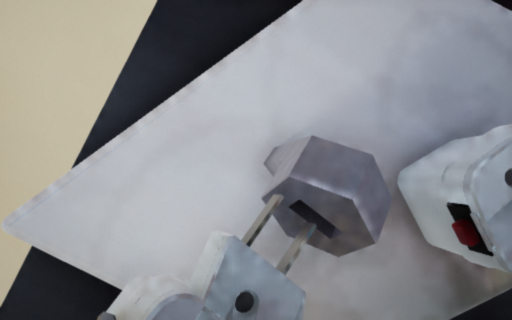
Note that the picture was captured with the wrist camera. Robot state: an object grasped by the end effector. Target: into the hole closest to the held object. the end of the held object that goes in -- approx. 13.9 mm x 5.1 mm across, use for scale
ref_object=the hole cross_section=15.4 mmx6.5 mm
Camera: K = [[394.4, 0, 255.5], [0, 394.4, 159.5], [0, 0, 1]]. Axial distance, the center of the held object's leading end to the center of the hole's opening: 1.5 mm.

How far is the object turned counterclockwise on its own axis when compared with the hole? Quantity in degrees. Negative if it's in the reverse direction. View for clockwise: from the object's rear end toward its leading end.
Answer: -10

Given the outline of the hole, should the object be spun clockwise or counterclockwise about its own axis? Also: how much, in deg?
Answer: counterclockwise, 10°

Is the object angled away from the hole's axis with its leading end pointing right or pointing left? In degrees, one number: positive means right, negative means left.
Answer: 6

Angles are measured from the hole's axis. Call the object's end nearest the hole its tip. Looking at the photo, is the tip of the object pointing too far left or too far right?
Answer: It's pointing too far right.

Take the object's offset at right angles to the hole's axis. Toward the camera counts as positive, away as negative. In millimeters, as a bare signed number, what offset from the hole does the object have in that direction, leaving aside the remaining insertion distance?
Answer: 2

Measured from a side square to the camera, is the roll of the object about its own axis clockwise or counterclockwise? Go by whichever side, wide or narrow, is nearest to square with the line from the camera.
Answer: clockwise

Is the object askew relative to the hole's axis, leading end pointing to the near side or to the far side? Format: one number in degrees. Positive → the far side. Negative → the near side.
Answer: -17
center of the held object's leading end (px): [295, 209]
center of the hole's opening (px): [315, 219]
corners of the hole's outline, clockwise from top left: [288, 206], [299, 199], [343, 233], [330, 239]
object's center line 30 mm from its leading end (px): [230, 306]
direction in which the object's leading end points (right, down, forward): [0.57, -0.76, 0.30]
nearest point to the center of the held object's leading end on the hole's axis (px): [313, 224]
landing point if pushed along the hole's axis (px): [297, 205]
